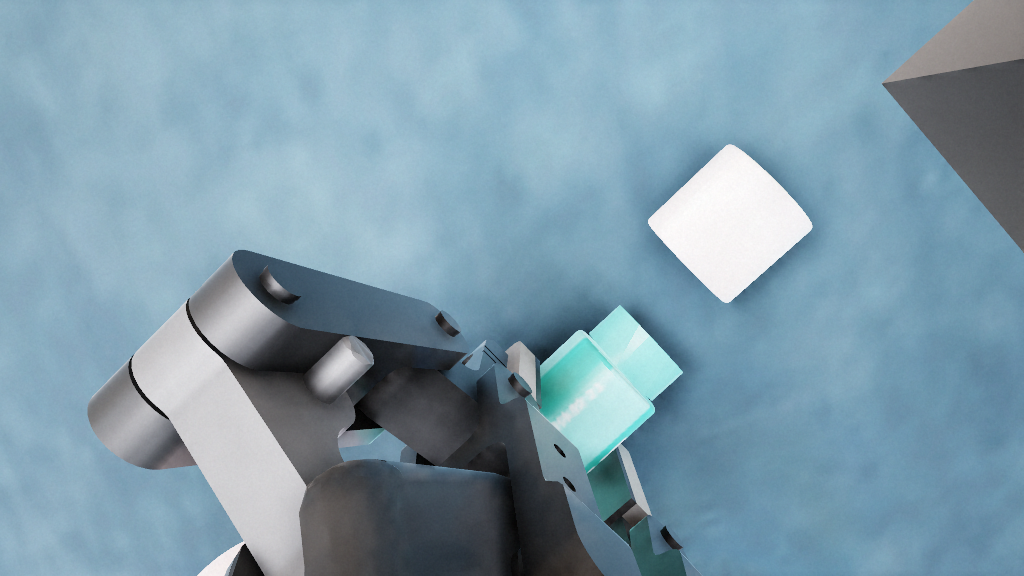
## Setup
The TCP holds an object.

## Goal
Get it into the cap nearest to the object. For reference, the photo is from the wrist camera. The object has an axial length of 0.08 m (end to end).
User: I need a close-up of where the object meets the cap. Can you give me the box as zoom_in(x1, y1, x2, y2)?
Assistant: zoom_in(500, 170, 800, 470)
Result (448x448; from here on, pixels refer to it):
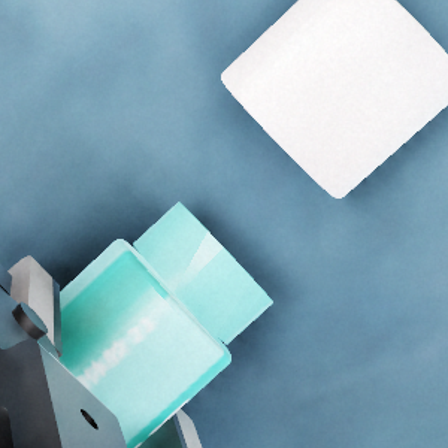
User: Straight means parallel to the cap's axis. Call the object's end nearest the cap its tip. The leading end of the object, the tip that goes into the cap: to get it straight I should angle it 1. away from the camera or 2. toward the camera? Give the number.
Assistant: 2
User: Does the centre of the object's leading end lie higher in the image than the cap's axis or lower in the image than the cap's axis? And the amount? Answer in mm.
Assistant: 7.3 mm lower
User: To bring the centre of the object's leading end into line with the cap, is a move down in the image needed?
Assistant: no
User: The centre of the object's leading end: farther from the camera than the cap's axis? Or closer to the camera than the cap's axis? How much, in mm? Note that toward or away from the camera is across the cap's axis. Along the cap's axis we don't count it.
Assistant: Unclear from this view: probably between 16.0 mm closer and 4.0 mm farther. I'd look again from closer, or from another side.
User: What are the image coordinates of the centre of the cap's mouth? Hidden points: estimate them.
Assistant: [277, 138]
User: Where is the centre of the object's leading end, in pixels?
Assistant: [225, 250]
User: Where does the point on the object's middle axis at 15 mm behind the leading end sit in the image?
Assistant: [154, 317]
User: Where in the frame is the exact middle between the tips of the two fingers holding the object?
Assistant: [63, 391]
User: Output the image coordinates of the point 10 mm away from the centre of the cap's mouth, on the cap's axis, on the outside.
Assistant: [228, 183]
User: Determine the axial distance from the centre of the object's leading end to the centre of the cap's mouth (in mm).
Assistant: 17.5
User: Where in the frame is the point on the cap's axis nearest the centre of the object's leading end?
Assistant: [193, 215]
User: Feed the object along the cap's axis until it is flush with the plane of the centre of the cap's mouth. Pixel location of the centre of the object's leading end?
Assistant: [312, 173]
